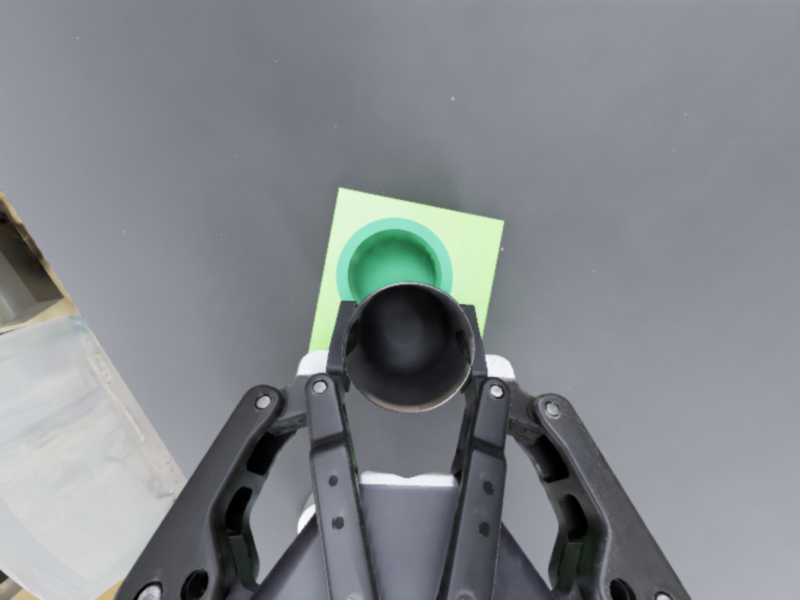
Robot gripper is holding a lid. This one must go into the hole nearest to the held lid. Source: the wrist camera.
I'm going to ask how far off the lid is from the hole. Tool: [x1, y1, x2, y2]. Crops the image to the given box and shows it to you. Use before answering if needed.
[230, 190, 560, 520]
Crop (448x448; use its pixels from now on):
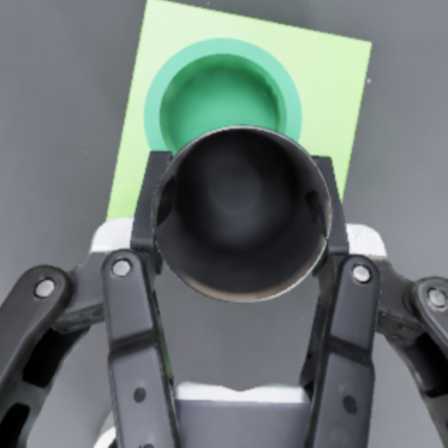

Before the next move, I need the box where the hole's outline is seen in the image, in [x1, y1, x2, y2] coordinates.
[159, 53, 286, 180]

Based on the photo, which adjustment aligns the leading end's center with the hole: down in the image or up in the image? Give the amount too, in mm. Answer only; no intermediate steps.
30 mm up

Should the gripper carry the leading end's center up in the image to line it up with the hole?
Yes

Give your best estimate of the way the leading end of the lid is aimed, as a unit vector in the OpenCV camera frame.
[-0.03, -0.07, 1.00]

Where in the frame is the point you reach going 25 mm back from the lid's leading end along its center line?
(238, 196)

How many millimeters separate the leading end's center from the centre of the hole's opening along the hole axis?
Unclear from nearly end-on: probably 0 to 12 mm. A side view would settle it.

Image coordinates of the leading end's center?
(235, 185)

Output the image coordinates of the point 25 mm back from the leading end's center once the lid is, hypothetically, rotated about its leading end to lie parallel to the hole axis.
(238, 192)

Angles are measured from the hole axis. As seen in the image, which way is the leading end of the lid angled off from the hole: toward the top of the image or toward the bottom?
top

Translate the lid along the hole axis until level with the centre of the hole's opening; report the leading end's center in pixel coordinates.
(234, 184)

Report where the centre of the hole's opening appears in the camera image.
(223, 117)

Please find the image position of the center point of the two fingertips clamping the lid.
(238, 161)
